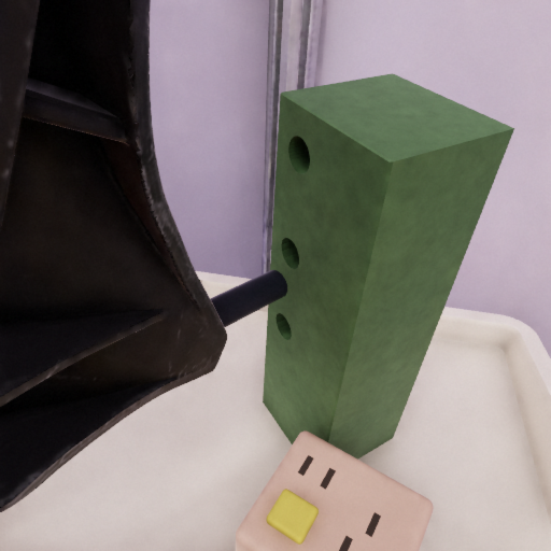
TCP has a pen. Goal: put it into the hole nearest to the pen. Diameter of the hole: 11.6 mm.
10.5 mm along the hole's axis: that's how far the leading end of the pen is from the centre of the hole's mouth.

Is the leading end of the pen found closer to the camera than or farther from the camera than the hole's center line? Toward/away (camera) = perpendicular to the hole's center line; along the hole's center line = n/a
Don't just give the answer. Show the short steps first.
Leading end at (277, 283), hole at (290, 253)
Gap along the axis ≈ 10.5 mm
Pushed straight in, it lands at (303, 274)
Its miss has a component of 5.3 px closer to the camera
Scale that way ≈ 1.35 px/mm
Offset = 5.3 / 1.35 = 3.9 mm
Final answer: closer
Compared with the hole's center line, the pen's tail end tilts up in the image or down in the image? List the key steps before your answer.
Leading end at (277, 283)
20 mm back along its center line: (231, 306)
If it were straight, that would be at (223, 303)
The difference has a component of 4.9 px down in the image
At about 3.19 px/mm, that's 4.9 / 3.19 = 1.5 mm
Its tail end leans asin(1.5 / 20) = 4° that way, so its leading end points up in the image
Final answer: down
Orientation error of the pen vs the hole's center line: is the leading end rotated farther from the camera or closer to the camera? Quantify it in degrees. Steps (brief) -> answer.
If it were straight, the pen would be seen about 65° from end-on
It's seen about 52° from end-on
Its tail end leans 65 - 52 = 13° closer to the camera, so its leading end points farther from the camera
Final answer: 13° farther
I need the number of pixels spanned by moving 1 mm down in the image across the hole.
2.8
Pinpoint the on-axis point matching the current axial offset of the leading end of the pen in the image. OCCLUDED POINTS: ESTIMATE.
(264, 262)
